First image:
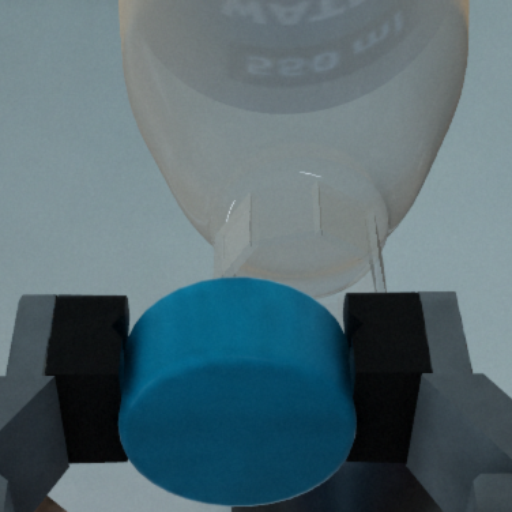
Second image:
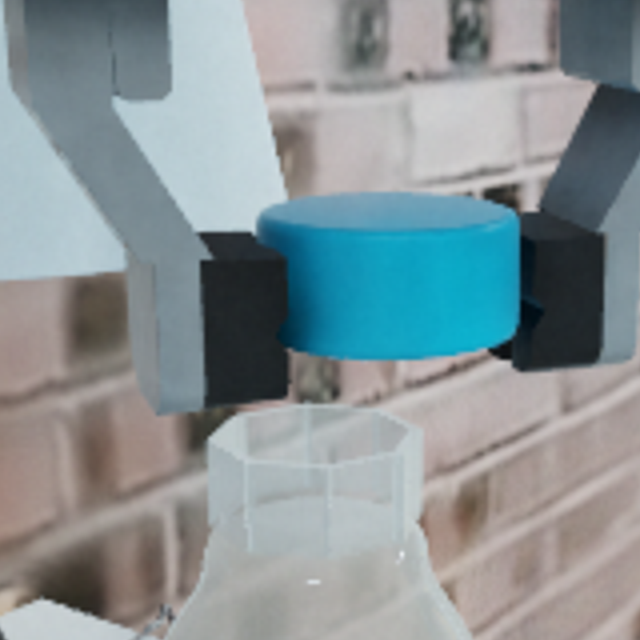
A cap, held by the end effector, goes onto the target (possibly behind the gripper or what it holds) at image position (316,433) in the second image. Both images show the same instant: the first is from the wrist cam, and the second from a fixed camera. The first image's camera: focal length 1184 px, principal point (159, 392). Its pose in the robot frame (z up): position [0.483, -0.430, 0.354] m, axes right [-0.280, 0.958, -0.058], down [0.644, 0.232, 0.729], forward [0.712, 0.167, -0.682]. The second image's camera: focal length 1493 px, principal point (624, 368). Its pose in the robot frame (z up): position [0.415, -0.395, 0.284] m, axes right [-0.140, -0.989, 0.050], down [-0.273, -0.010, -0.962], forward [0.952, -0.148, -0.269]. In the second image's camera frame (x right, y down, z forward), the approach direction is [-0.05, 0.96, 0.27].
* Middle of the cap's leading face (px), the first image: (236, 355)
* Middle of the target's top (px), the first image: (301, 298)
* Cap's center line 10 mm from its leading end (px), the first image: (236, 410)
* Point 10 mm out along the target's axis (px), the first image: (303, 346)
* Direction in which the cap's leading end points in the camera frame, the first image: [0.04, -0.74, 0.67]
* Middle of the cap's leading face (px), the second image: (391, 331)
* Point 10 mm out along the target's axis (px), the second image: (315, 354)
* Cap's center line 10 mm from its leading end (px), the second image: (389, 250)
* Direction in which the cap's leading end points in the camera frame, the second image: [-0.03, 0.97, 0.26]
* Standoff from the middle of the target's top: 12.2 mm
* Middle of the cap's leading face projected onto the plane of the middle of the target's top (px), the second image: (390, 426)
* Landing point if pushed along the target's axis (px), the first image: (237, 296)
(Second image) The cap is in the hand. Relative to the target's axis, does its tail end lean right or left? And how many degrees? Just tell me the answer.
1.2° left
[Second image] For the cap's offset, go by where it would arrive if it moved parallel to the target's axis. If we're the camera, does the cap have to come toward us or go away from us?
toward us
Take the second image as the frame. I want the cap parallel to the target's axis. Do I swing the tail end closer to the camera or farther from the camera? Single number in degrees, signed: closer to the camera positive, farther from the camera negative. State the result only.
0.8
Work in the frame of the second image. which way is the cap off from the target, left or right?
right
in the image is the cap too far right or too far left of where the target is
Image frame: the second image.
too far right
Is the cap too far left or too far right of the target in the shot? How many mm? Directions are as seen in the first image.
Left, 9.2 mm
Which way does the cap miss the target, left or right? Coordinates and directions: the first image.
left
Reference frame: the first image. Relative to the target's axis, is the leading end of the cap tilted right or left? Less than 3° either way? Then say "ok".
ok
